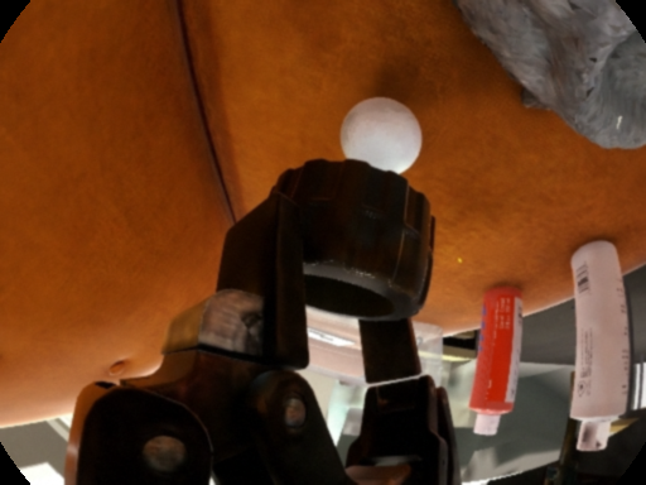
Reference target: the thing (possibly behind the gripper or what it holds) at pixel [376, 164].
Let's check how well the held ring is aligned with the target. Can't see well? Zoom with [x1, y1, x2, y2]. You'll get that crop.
[230, 90, 460, 320]
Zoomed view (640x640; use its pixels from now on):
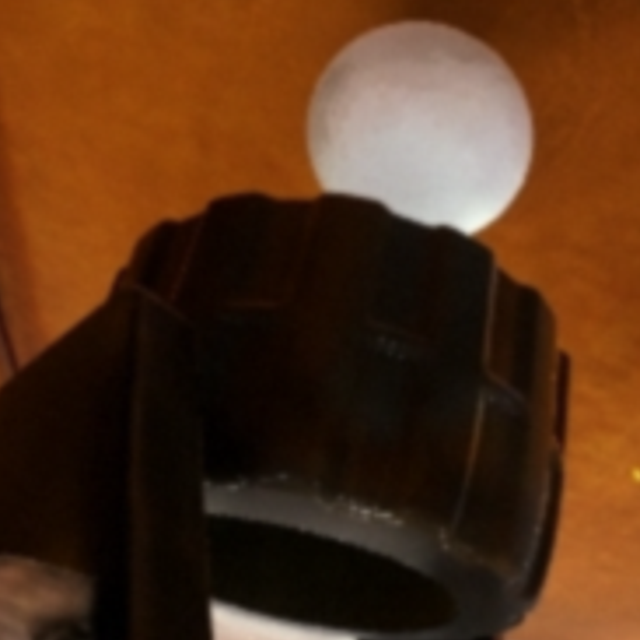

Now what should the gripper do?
Move the held ring 5.6 mm right and 4.2 mm to the near side. Then slide it straight on.
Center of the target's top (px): (407, 209)
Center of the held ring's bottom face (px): (336, 355)
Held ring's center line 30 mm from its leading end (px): (286, 569)
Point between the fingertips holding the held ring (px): (284, 460)
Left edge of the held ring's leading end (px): (119, 312)
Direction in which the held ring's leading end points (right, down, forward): [0.24, -0.87, 0.44]
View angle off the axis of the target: 45°
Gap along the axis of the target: 25.4 mm
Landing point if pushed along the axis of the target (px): (367, 220)
